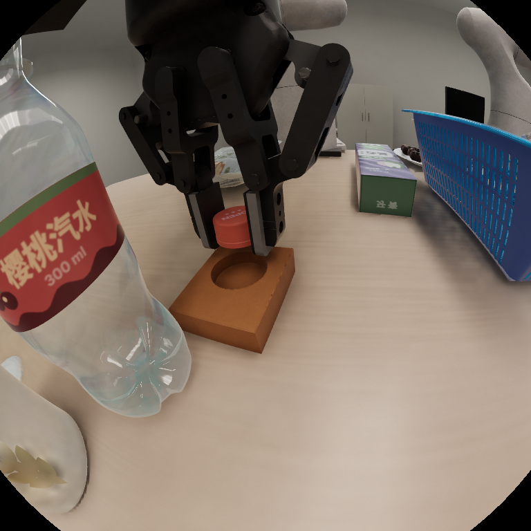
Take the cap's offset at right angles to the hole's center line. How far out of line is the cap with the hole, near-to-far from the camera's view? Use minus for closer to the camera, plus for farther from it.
+12.1 mm
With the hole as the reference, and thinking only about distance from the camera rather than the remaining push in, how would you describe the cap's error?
Further from the camera than the target
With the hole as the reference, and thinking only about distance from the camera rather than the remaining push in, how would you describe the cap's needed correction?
Closer to the camera
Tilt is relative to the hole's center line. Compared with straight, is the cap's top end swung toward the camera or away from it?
The top end is swung away from the camera.
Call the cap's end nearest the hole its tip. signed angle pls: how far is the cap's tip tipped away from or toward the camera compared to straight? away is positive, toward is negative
-3°
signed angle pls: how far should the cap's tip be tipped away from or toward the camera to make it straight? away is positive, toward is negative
+3°
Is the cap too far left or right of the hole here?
right
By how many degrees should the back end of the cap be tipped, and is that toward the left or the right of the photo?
3°, toward the left.
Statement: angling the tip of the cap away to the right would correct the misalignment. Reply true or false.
true
